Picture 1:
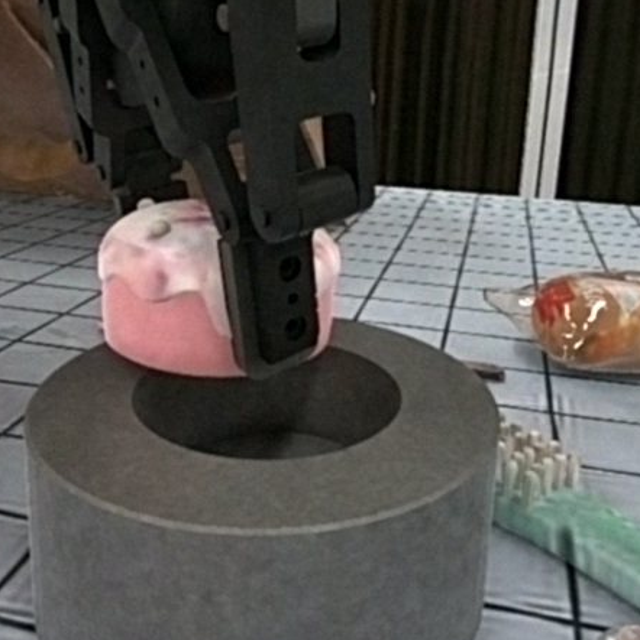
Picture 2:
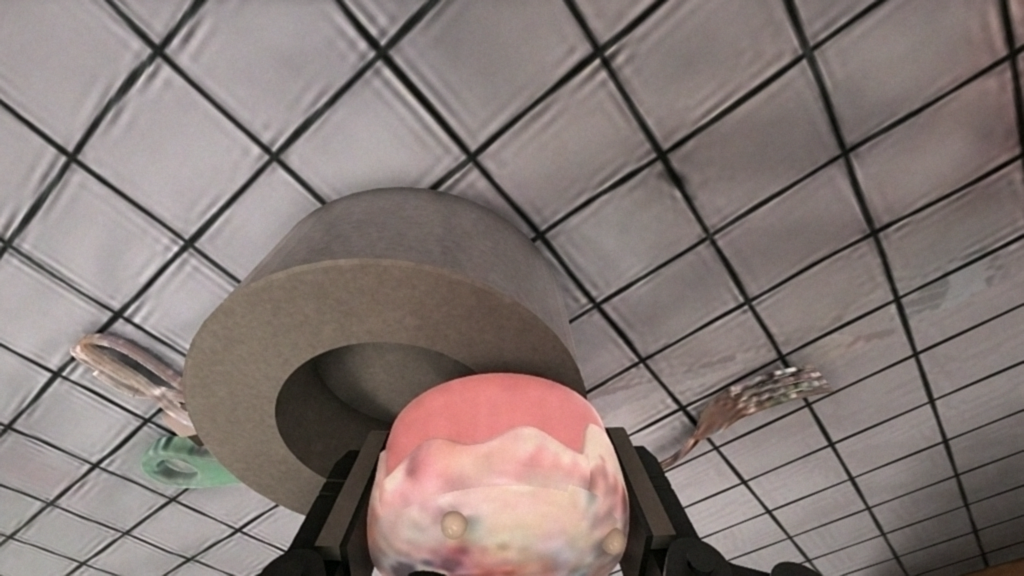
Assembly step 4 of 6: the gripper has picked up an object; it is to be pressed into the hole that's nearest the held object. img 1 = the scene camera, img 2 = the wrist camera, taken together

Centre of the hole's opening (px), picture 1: [268, 388]
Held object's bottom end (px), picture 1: [218, 337]
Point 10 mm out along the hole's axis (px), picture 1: [269, 352]
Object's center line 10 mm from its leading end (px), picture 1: [220, 304]
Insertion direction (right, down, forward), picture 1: [-0.04, 0.98, 0.21]
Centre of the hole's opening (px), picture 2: [394, 430]
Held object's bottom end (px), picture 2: [498, 442]
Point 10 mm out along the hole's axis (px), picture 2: [388, 458]
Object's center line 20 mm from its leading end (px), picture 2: [499, 507]
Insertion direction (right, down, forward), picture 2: [-0.04, -0.53, 0.85]
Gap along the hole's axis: 3.1 mm
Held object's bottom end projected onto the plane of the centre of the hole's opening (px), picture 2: [497, 434]
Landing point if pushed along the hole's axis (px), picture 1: [218, 347]

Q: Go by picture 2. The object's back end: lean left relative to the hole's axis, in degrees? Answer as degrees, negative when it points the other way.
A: -1

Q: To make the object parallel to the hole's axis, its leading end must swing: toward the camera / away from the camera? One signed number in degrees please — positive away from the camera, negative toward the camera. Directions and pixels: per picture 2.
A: 3

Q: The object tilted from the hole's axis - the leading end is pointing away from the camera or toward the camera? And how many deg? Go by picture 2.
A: 3° toward
